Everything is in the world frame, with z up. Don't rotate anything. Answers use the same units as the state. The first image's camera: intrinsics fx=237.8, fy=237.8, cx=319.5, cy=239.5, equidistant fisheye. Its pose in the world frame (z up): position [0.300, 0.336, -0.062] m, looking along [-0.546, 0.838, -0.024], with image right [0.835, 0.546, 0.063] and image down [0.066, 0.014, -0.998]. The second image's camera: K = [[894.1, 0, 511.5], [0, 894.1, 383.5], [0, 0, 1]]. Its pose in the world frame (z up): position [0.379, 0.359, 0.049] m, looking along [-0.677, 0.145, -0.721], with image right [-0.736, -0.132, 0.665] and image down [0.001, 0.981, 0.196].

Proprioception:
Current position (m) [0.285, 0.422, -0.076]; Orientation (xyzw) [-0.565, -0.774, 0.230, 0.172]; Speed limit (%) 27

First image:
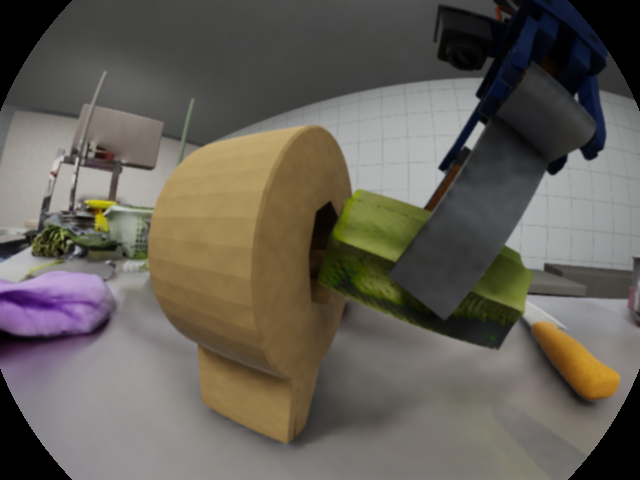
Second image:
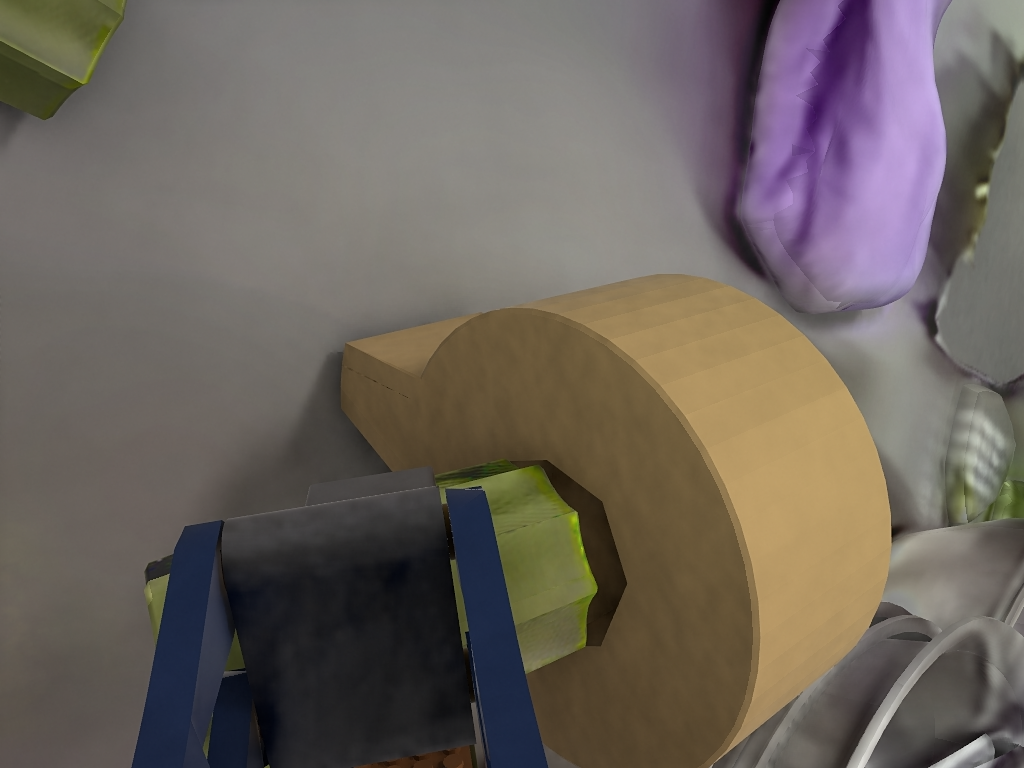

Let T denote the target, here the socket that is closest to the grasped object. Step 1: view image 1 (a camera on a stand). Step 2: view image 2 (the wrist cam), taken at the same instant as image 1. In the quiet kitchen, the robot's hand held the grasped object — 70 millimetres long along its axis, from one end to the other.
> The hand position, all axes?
[0.285, 0.422, -0.076]
